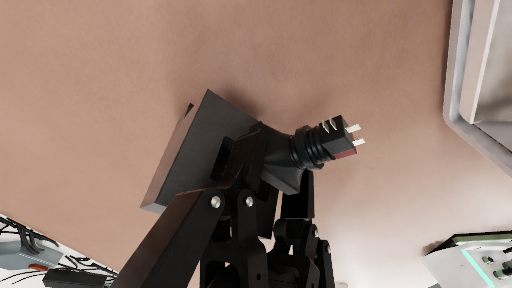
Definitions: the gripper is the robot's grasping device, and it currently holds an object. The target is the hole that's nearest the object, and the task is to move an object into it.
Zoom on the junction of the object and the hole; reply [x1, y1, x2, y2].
[180, 28, 440, 288]
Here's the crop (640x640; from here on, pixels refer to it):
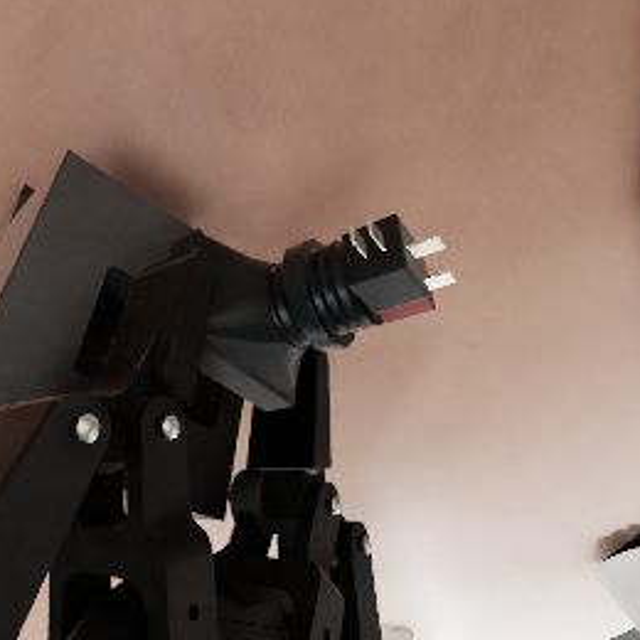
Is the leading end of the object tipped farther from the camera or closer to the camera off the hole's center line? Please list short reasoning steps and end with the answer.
Leading end at (218, 329)
50 mm back along its center line: (382, 273)
If it were straight, that would be at (361, 277)
The difference has a component of 27.2 px farther from the camera
At about 2.29 px/mm, that's 27.2 / 2.29 = 11.9 mm
Its back end leans asin(11.9 / 50) = 14° that way, so its leading end points closer to the camera
Answer: closer
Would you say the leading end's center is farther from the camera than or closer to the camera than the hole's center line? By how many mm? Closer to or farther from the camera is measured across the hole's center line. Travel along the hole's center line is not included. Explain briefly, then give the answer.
Leading end at (218, 329), hole at (163, 348)
Gap along the axis ≈ 17.6 mm
Pushed straight in, it lands at (184, 341)
Its miss has a component of 22.5 px farther from the camera
Scale that way ≈ 2.51 px/mm
Offset = 22.5 / 2.51 = 9.0 mm
Answer: farther, 9.0 mm
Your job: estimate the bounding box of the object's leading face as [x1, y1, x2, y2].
[151, 239, 267, 413]
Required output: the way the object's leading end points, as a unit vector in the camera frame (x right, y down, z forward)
[-0.75, 0.32, 0.58]
